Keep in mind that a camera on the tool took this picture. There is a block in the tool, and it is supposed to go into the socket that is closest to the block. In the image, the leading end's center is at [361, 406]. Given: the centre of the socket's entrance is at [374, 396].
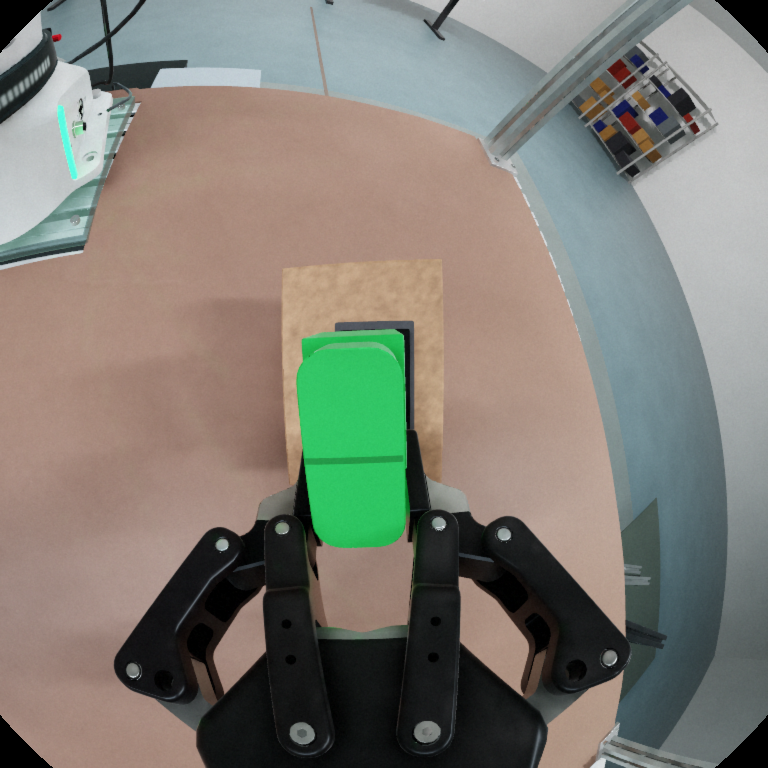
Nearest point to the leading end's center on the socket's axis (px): [361, 406]
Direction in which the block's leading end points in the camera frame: [-0.03, -0.19, 0.98]
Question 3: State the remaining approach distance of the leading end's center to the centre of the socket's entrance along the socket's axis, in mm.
Unclear from nearly end-on: roughly 22 to 41 mm. A look from the side would help.
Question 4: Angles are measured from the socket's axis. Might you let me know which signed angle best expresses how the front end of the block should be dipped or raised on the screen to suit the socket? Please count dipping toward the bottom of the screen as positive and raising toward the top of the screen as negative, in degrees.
+6°
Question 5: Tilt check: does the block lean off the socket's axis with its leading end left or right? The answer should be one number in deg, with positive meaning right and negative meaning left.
-10
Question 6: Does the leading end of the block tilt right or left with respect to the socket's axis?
Left
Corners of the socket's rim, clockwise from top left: [338, 330], [409, 328], [409, 461], [341, 458]
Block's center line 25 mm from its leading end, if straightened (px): [346, 417]
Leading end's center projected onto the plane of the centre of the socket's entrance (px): [374, 395]
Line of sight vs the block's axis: 15°
